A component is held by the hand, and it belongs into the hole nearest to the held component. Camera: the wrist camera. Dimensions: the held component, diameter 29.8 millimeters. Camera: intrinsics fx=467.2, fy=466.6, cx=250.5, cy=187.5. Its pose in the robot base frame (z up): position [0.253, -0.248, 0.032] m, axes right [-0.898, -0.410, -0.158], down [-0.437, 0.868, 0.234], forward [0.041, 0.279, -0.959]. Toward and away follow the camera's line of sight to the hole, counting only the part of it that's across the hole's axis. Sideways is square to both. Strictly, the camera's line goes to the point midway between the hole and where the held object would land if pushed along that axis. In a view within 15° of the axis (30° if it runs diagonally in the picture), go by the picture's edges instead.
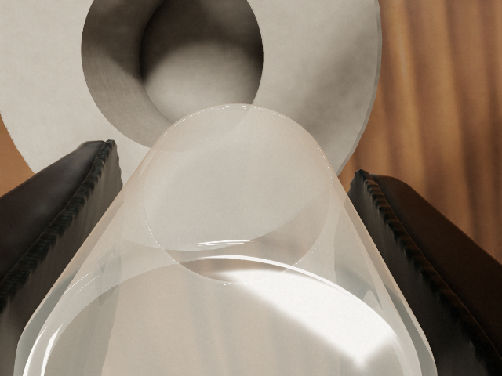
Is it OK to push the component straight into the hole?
No. Tilt the component's back end 10 degrees up in the image and 6 degrees away from the camera, pivoting on its leading end. Shift the component 24.5 mm up in the image and 3.4 mm away from the camera. Then push it straight in.
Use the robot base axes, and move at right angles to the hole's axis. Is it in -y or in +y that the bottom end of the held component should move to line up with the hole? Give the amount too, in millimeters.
-y, 14.1 mm
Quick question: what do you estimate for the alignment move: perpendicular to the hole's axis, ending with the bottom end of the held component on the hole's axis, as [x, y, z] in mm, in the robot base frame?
[20.3, -14.1, 0.0]
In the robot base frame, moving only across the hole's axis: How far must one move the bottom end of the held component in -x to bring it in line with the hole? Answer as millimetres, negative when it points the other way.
-20.3
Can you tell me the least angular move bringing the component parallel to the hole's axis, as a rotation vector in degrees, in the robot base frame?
[2, 12, 0]
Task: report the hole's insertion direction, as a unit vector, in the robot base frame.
[0.00, 0.00, -1.00]
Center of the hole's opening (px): (169, 58)
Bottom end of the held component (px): (236, 201)
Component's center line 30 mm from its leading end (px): (230, 324)
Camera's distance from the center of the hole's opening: 8.0 cm
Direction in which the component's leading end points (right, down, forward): [-0.01, -0.35, 0.94]
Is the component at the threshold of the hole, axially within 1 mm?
No
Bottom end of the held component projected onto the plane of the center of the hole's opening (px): (246, 187)
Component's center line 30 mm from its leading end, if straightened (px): (174, 288)
